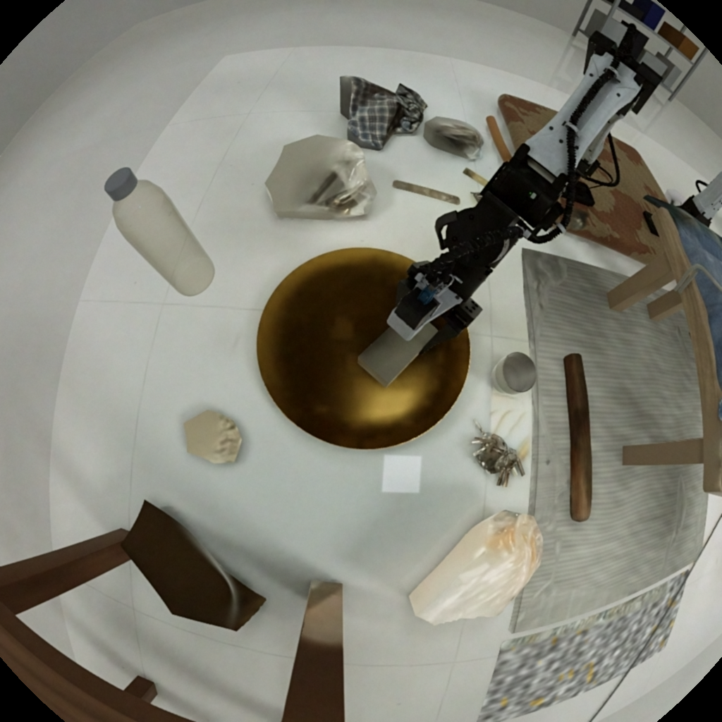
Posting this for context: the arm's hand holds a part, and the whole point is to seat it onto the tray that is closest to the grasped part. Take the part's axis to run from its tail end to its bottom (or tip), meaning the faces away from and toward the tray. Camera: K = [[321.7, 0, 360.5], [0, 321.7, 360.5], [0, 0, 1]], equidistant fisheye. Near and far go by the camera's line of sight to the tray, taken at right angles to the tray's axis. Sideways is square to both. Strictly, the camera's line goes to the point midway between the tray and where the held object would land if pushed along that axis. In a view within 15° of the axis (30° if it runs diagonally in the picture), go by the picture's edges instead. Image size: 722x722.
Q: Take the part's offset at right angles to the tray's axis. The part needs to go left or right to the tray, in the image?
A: Left
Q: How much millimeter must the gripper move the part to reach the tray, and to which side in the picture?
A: 16 mm to the left
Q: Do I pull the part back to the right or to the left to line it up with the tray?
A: left
